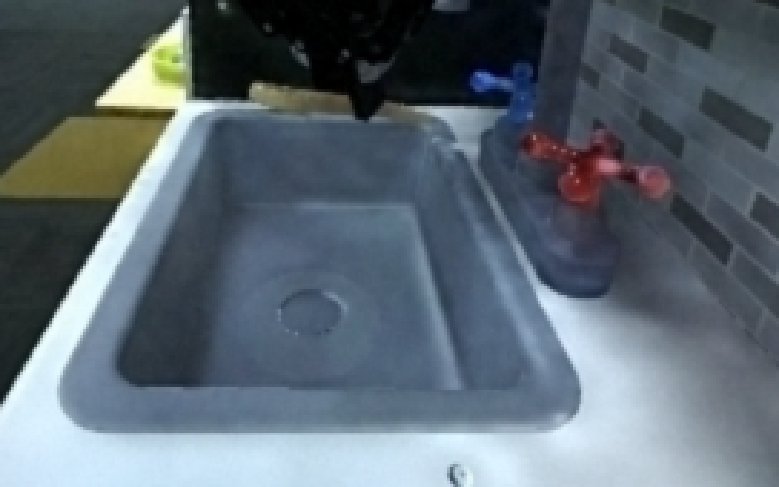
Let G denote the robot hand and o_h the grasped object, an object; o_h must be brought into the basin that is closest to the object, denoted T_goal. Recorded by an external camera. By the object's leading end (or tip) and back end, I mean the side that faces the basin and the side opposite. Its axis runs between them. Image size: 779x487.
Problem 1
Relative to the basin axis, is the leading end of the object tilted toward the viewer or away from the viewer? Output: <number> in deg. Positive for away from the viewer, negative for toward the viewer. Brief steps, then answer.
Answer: If it were straight, the object would be seen about 66° from end-on
It's seen about 84° from end-on
Its back end leans 84 - 66 = 18° away from the viewer, so its leading end points toward the viewer
Answer: -18

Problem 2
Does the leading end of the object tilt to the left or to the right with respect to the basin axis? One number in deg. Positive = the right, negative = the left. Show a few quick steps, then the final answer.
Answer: Leading end at (356, 112)
10 mm back along its center line: (360, 94)
If it were straight, that would be at (357, 95)
The difference has a component of 3.7 px to the right
At about 1.85 px/mm, that's 3.7 / 1.85 = 2.0 mm
Its back end leans asin(2.0 / 10) = 12° that way, so its leading end points to the left
Answer: -12
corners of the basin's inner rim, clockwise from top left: (213, 115), (428, 120), (546, 390), (96, 389)
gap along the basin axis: 46.8 mm
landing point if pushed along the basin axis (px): (352, 187)
